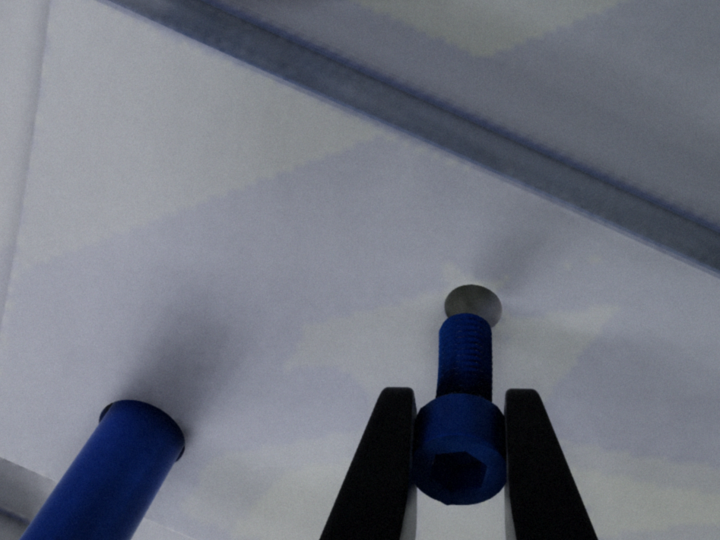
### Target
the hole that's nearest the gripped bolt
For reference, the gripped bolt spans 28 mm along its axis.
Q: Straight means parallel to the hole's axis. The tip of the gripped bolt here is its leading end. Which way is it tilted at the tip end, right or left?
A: left
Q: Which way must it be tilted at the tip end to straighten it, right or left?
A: right
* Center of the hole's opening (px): (473, 308)
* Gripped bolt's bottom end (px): (465, 331)
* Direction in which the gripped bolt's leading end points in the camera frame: [0.12, -0.56, 0.82]
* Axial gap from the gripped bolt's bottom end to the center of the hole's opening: 6.8 mm
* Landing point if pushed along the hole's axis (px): (470, 305)
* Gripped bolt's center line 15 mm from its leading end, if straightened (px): (452, 397)
